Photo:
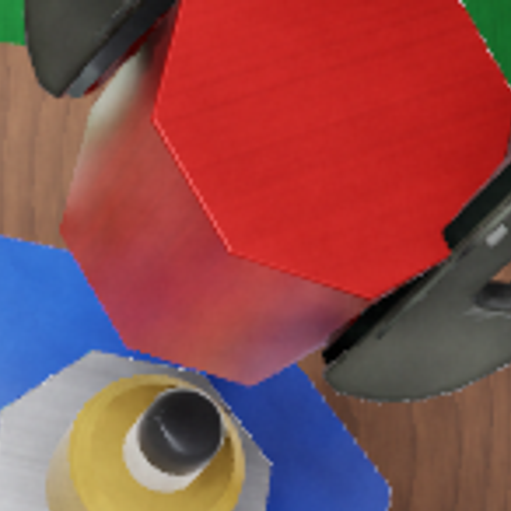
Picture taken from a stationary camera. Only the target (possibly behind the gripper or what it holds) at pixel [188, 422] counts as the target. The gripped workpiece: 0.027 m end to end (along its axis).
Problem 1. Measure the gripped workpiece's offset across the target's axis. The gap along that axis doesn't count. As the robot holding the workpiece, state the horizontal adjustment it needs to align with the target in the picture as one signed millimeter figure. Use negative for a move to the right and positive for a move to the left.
-3 mm

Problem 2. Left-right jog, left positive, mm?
-3 mm

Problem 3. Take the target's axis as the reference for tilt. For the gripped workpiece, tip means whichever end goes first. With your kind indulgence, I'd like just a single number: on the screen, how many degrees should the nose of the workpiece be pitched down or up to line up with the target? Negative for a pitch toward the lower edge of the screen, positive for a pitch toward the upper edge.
-6°

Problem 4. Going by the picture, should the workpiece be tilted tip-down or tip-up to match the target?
tip-down

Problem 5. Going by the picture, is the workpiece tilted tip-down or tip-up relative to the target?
tip-up

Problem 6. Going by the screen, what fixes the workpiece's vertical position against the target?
Bring it lower
